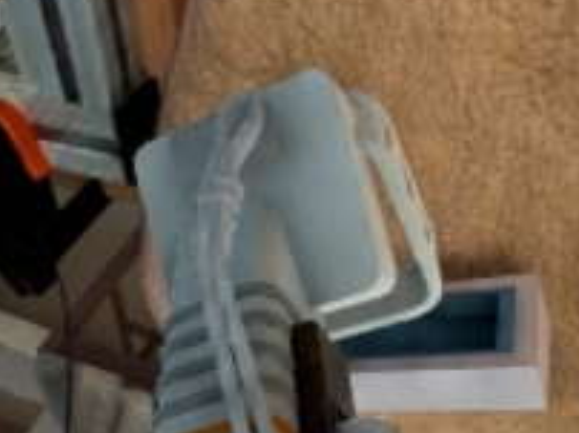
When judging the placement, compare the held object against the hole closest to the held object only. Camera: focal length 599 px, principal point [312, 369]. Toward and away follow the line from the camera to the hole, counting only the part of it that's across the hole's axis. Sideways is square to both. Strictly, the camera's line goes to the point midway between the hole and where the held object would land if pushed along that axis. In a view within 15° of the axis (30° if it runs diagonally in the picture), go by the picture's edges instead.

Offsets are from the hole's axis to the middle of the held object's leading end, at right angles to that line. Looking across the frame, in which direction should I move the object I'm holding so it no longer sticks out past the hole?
To the right.

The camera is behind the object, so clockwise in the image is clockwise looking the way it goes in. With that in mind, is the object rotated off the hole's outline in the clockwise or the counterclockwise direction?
It's rotated off in the counterclockwise direction.

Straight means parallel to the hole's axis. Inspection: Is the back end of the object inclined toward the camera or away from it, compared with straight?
The back end is inclined 6.5° away from the camera.

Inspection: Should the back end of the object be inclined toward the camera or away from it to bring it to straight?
The back end should be inclined 6.5° toward the camera.

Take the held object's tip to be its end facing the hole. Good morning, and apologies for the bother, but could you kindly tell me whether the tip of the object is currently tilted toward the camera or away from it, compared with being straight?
Toward
